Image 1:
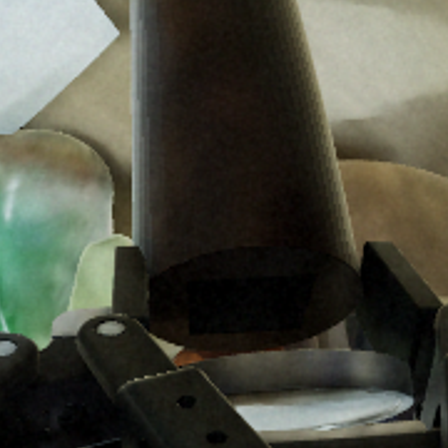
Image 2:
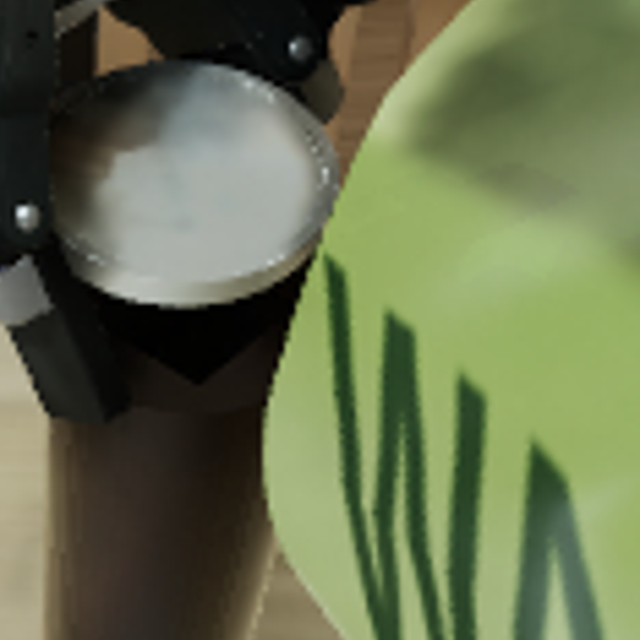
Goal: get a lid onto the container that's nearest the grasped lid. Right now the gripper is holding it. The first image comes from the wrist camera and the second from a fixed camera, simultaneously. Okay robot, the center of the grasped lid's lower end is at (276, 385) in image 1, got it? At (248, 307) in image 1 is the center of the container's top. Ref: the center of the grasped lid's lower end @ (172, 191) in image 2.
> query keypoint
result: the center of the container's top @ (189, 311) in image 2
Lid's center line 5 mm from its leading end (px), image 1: (277, 408)
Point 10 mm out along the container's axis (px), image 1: (252, 346)
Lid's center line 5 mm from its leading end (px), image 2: (177, 173)
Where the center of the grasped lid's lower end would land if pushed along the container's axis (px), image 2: (161, 281)
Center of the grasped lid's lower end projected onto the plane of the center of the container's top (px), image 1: (265, 286)
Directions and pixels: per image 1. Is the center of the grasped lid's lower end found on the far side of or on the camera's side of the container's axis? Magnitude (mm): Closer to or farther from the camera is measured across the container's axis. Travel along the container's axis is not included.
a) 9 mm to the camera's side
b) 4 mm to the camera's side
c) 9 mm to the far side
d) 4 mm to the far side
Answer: a
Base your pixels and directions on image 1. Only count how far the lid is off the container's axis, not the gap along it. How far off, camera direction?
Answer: 9 mm too close to the camera.
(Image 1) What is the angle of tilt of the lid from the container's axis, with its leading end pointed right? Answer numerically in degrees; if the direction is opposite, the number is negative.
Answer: 2
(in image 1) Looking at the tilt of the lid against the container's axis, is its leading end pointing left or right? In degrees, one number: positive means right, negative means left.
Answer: 2
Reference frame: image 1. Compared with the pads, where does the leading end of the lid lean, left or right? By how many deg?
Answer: Right, 1°
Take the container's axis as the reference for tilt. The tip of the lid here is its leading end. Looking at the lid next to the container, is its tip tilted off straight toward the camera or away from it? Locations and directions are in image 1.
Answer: Its tip is tilted off toward the camera.
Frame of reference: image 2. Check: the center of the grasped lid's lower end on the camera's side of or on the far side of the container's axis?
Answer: Far side
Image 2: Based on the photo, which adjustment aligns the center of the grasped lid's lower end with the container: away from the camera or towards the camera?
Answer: Towards
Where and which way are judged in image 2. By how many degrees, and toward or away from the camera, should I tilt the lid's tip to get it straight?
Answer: 5 degrees, toward the camera.
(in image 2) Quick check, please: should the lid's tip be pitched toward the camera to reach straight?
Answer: Yes
